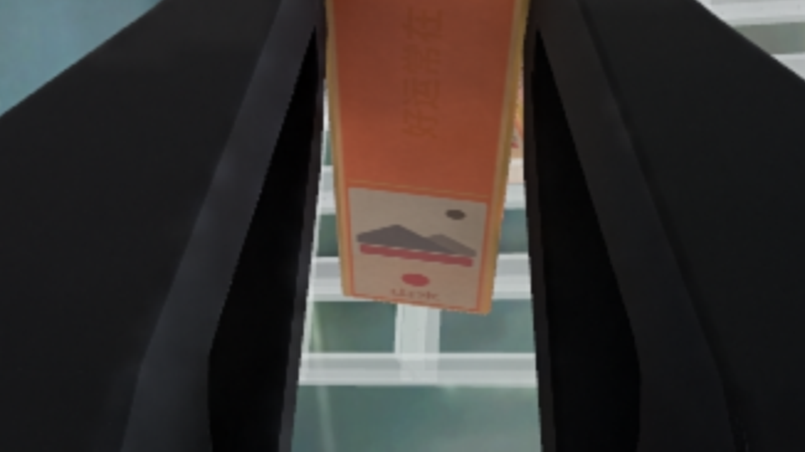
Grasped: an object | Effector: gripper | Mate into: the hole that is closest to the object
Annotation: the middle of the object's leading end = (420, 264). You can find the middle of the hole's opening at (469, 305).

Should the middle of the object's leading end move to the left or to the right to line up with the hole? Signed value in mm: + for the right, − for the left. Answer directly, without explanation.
0.5
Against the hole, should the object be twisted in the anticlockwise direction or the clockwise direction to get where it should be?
anticlockwise
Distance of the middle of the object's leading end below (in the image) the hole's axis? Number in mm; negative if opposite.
4.1
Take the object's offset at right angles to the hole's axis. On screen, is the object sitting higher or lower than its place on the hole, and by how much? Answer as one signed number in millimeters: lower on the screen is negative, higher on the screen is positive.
-4.1 mm
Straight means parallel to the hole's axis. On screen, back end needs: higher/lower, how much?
Lower, 4.2°
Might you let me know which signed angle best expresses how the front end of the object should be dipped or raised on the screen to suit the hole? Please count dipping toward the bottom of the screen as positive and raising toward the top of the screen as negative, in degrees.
-4.2°
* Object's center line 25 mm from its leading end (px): (423, 165)
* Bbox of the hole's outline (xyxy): [399, 258, 539, 352]
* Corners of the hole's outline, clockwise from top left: (405, 260), (539, 258), (537, 352), (399, 352)
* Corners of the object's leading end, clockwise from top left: (354, 213), (499, 230), (489, 317), (340, 298)
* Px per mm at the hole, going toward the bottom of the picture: 7.1
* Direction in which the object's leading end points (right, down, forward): [0.08, 0.50, 0.86]
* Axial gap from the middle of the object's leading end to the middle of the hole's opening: 28.7 mm
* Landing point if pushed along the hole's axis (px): (467, 334)
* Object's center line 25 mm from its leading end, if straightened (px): (368, 185)
